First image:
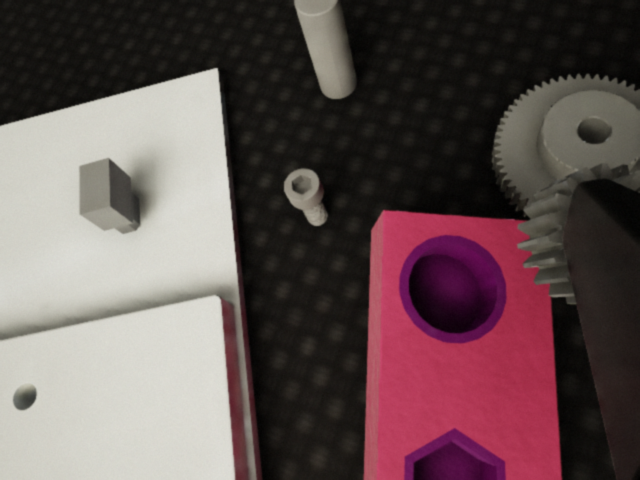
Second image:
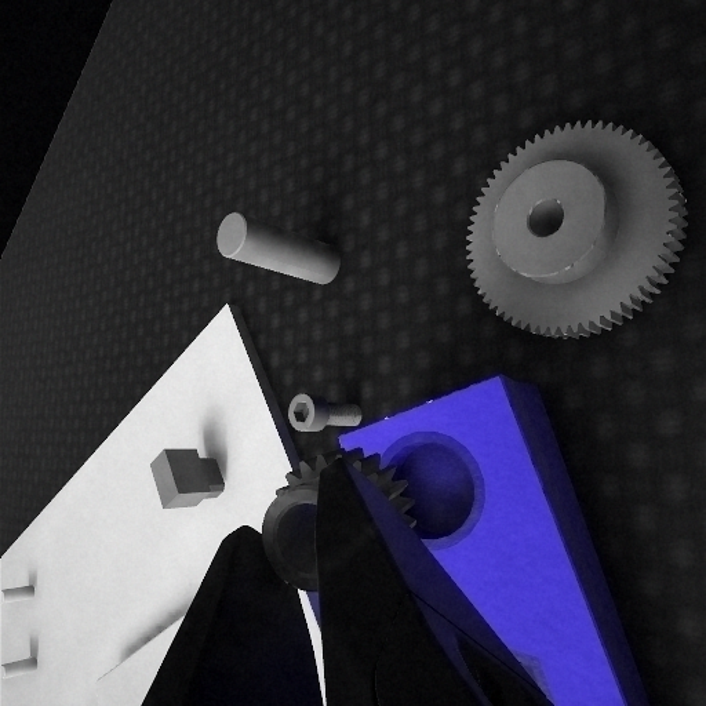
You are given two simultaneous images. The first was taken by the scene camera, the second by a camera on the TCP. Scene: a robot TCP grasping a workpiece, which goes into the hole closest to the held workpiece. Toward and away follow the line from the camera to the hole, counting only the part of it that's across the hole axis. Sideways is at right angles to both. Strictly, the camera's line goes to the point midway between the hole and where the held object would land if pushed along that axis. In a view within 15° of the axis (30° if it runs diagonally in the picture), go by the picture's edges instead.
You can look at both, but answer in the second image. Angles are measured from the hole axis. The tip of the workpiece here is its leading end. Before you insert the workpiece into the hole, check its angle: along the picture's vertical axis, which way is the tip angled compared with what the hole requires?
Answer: Up
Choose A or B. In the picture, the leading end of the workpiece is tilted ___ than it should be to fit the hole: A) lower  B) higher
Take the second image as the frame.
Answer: B
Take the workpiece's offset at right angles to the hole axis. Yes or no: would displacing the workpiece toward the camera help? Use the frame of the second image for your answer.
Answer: No
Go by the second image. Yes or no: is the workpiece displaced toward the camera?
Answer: Yes
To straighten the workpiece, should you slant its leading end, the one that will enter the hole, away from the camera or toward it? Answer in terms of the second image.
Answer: toward
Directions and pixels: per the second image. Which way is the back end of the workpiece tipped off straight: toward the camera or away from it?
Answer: The back end is tipped toward the camera.
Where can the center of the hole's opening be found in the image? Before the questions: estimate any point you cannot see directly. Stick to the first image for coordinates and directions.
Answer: (453, 287)
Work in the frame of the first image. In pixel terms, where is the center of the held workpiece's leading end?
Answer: (578, 241)
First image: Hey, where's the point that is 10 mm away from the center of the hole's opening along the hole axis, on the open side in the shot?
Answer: (465, 281)
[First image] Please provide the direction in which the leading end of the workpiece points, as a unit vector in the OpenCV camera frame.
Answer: [-0.09, 0.14, 0.99]
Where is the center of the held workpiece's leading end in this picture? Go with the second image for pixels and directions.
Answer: (354, 510)
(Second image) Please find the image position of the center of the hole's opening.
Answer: (426, 489)
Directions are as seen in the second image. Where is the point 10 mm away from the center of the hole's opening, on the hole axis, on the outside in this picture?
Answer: (414, 492)
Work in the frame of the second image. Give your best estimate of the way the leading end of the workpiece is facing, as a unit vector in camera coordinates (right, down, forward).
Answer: [0.34, 0.03, 0.94]
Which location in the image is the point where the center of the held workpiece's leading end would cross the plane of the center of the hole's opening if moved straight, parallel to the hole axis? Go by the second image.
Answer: (442, 489)
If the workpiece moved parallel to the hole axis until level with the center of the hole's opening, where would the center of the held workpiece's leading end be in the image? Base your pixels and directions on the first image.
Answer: (467, 293)
